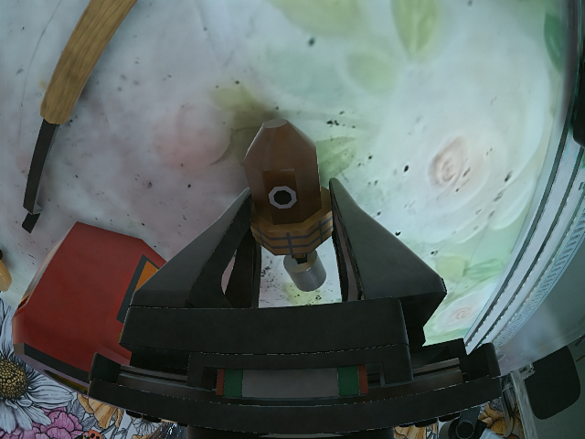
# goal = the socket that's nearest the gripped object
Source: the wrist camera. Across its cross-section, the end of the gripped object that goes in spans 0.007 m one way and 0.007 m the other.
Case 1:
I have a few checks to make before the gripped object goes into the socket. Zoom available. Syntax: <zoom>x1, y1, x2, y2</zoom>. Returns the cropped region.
<zoom>240, 180, 340, 280</zoom>
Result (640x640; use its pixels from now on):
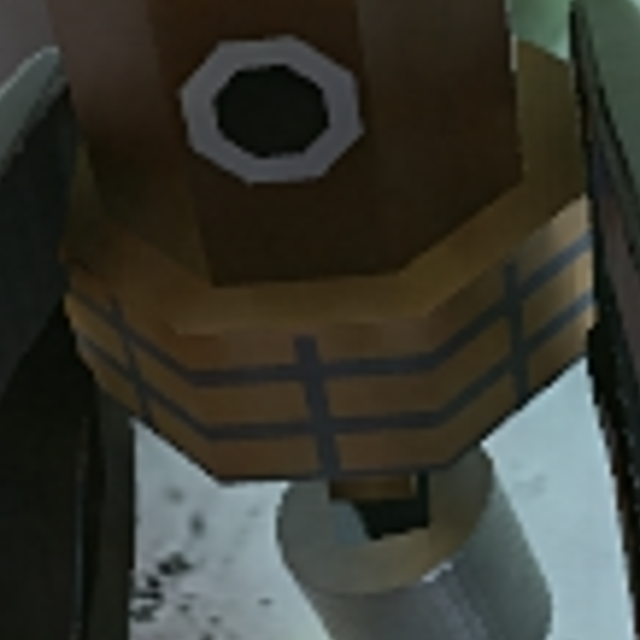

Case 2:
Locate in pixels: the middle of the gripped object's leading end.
(374,470)

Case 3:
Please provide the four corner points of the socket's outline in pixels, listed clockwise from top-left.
(334,475), (427,452), (431,527), (335,550)

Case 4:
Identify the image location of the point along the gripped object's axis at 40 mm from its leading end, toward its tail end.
(299,59)

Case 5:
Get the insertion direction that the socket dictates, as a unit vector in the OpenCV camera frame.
[0.34, 0.71, 0.62]

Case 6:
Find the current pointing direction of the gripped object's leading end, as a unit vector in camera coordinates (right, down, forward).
[0.14, 0.75, 0.64]

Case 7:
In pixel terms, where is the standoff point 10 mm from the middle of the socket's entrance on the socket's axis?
(339,420)

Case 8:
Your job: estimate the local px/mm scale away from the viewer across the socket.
9.0

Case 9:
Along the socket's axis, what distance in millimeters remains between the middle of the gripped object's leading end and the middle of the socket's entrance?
1.5 mm

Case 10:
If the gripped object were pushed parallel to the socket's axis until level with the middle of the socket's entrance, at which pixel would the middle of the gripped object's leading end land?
(380,482)

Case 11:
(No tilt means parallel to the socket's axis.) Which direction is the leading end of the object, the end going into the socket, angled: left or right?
left

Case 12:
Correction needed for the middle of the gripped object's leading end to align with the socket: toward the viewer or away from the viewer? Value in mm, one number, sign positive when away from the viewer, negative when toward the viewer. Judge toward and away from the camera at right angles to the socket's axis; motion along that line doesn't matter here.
-1.9

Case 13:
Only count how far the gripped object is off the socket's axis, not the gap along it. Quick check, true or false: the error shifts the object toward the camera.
False
